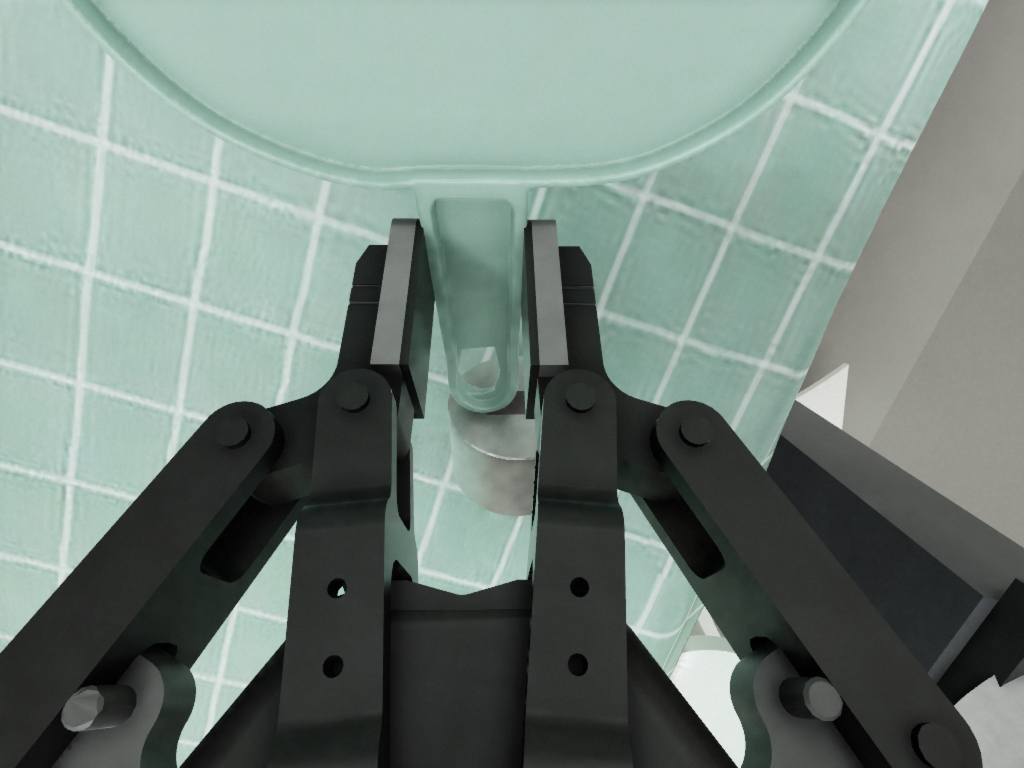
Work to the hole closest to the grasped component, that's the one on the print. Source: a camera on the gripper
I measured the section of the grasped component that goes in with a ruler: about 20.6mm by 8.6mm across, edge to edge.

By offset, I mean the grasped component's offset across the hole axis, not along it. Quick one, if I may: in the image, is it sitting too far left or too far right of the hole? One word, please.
left

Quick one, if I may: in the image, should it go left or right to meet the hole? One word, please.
right

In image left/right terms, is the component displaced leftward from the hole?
Yes

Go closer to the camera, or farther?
Farther.

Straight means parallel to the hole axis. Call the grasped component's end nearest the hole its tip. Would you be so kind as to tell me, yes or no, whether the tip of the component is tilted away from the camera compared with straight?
Yes

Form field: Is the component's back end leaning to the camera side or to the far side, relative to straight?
The back end leans 9° to the camera side.
